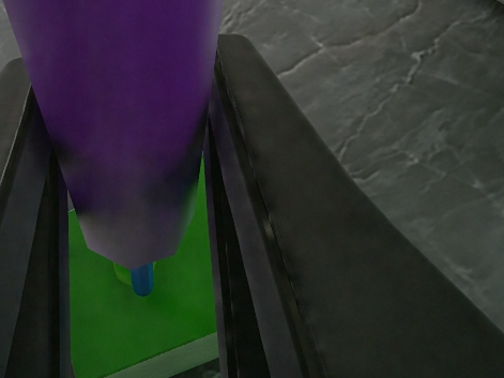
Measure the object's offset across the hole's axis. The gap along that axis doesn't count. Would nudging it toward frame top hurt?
No
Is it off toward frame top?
No
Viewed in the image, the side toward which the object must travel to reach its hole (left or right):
Left
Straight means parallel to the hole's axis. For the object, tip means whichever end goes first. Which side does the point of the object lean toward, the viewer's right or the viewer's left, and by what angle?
The viewer's left, 14°
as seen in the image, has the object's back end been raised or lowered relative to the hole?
it's been raised.
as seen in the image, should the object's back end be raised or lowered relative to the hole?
it should be lowered.
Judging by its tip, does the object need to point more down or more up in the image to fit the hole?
up
